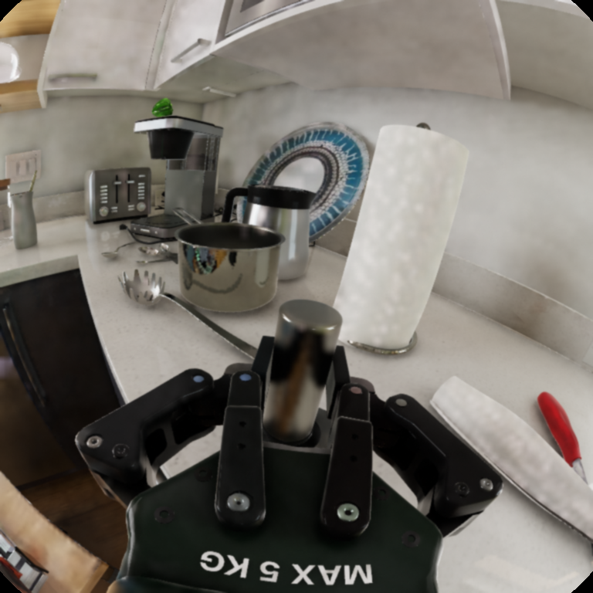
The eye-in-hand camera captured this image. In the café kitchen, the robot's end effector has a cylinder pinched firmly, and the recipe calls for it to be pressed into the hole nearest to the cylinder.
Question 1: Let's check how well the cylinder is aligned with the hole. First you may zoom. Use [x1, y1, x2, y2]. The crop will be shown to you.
[160, 210, 420, 470]
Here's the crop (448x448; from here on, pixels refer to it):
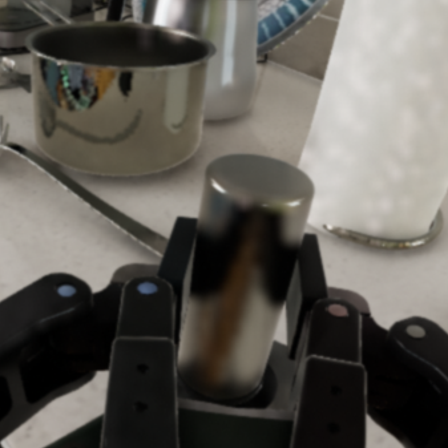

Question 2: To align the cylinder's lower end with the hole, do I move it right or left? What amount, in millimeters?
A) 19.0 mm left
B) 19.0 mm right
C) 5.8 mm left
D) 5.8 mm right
D

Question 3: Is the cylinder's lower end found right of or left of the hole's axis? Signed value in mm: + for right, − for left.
-5.8

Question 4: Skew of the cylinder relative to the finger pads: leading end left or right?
left

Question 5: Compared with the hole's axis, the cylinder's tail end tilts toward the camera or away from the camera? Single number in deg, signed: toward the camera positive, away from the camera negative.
-4

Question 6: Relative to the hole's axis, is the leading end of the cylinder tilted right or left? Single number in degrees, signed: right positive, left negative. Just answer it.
-1

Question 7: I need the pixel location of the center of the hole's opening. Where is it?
(233, 380)

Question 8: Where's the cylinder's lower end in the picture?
(218, 372)

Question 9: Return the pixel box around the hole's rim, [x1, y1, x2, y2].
[187, 347, 277, 417]

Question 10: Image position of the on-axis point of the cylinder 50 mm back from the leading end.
(242, 265)

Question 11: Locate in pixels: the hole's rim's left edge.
(189, 371)

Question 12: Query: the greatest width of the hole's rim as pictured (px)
90 px

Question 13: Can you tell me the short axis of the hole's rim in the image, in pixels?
69 px

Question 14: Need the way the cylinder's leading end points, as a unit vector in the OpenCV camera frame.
[-0.16, 0.92, 0.36]

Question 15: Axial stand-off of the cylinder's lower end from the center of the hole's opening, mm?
3.5 mm

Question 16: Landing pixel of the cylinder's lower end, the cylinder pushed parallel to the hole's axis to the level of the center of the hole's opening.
(217, 378)

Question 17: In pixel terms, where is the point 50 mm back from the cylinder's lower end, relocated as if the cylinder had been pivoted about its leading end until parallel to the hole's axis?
(238, 271)

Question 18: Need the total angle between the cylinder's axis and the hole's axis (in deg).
4 degrees
